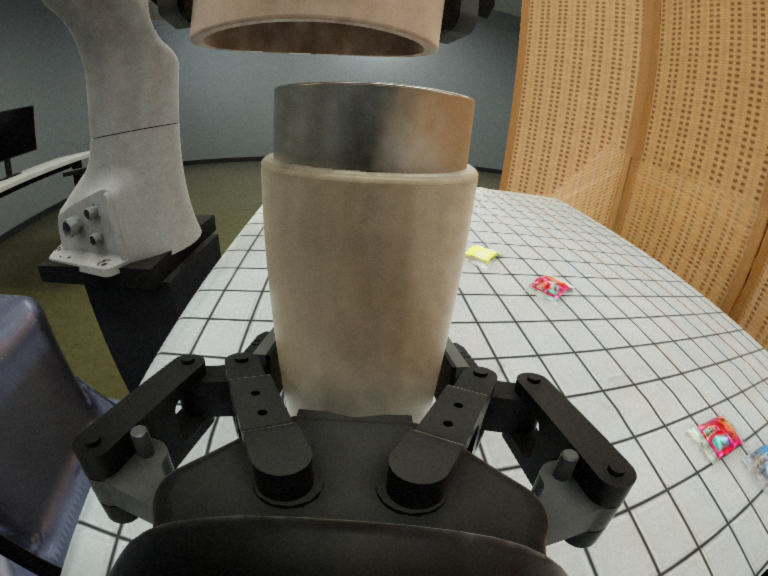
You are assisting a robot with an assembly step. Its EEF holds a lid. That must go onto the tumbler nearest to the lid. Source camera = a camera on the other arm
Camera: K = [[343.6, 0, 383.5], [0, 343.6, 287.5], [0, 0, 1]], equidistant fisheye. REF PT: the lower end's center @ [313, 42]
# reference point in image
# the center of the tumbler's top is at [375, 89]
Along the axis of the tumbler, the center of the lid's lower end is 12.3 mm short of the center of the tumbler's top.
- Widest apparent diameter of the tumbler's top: 202 px
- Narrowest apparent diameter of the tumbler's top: 14 px
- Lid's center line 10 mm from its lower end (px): [317, 7]
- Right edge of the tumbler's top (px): [470, 100]
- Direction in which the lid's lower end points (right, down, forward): [-0.11, 0.84, 0.52]
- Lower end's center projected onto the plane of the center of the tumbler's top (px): [311, 86]
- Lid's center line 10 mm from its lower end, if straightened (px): [316, 8]
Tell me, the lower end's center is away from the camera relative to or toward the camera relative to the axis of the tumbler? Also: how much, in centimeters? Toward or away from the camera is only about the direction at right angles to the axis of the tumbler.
Hard to tell from this view: probably between 1.60 cm toward and 0.40 cm toward. A closer look or another angle would help.
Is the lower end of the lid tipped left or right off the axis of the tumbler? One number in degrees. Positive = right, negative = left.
-2
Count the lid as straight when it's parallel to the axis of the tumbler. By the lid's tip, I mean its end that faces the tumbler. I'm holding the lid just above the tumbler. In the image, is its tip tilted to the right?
No
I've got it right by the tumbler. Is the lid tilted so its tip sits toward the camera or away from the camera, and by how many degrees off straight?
Tip away from the camera, 3°
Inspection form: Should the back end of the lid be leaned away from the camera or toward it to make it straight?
The back end should be leaned 3° away from the camera.
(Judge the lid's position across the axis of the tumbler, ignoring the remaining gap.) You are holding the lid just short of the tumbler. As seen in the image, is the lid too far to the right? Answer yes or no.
No
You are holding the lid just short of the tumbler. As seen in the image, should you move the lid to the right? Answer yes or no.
Yes
